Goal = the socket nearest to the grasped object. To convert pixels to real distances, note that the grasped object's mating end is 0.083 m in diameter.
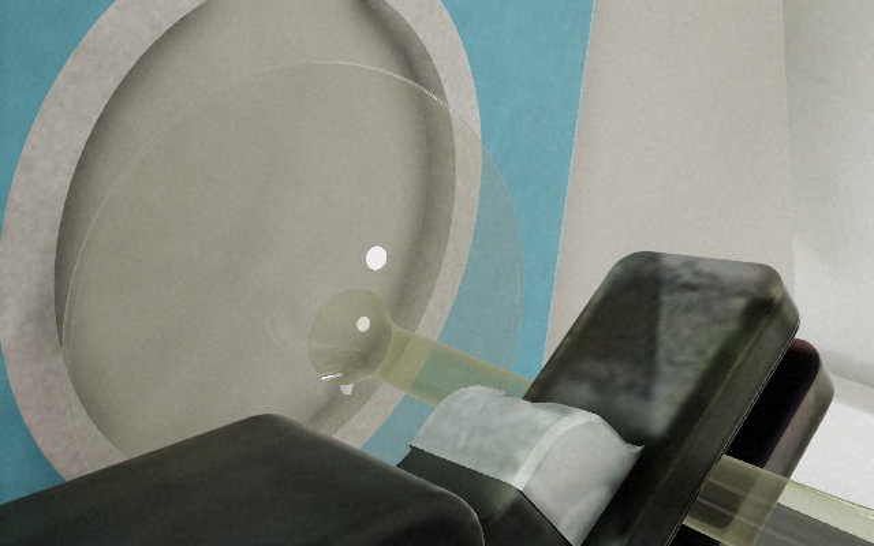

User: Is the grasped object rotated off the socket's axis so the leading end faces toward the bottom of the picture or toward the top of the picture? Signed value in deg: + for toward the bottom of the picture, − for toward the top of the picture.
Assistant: 1
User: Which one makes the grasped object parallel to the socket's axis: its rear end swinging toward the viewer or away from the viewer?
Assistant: Away
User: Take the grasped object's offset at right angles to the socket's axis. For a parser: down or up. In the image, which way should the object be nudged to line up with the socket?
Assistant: up
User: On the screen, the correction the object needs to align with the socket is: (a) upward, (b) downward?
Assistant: (a) upward
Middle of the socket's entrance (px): (291, 240)
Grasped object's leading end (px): (321, 324)
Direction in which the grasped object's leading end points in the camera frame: [-0.61, -0.18, 0.77]
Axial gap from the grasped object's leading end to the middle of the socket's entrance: 11.9 mm
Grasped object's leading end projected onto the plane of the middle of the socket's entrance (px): (271, 302)
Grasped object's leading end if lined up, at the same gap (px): (341, 260)
